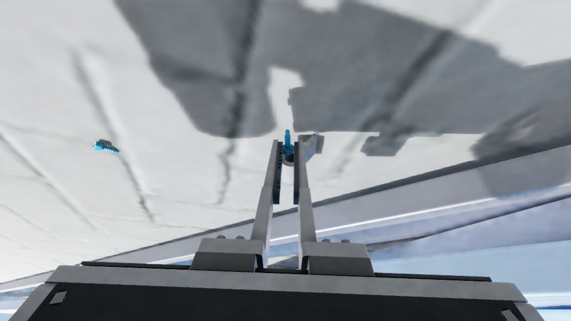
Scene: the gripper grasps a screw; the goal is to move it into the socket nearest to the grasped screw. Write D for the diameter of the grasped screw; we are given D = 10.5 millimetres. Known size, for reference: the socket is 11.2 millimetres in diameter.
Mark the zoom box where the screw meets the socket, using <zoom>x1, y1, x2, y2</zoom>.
<zoom>230, 90, 330, 190</zoom>
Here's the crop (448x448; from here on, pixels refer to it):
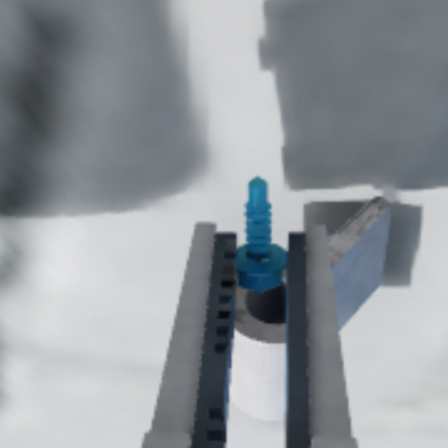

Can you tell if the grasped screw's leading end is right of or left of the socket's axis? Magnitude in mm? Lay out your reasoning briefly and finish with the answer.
Leading end at (259, 280), socket at (275, 300)
Gap along the axis ≈ 6.3 mm
Pushed straight in, it lands at (259, 302)
Its miss has a component of 15.9 px left
Scale that way ≈ 5.47 px/mm
Offset = 15.9 / 5.47 = 2.9 mm
So: 2.9 mm left

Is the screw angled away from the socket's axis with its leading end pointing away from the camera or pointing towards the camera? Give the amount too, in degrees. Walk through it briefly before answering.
If it were straight, the screw would be seen about 40° from end-on
It's seen about 57° from end-on
Its tail end leans 57 - 40 = 17° away from the camera, so its leading end points towards the camera
So: 17° towards

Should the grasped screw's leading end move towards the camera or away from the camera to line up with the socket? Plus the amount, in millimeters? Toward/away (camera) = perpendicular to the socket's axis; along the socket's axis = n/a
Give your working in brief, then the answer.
Leading end at (259, 280), socket at (275, 300)
Gap along the axis ≈ 6.3 mm
Pushed straight in, it lands at (259, 302)
Its miss has a component of 2.4 px towards the camera
Scale that way ≈ 4.27 px/mm
Offset = 2.4 / 4.27 = 0.6 mm
So: 0.6 mm away

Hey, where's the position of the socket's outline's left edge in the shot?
(244, 300)

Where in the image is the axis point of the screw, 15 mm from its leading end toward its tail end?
(258, 206)

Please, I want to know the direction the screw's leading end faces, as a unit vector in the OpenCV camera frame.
[0.02, 0.81, 0.58]

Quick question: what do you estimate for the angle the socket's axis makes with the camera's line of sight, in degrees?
39

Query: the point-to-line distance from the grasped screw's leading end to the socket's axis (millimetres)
3.0
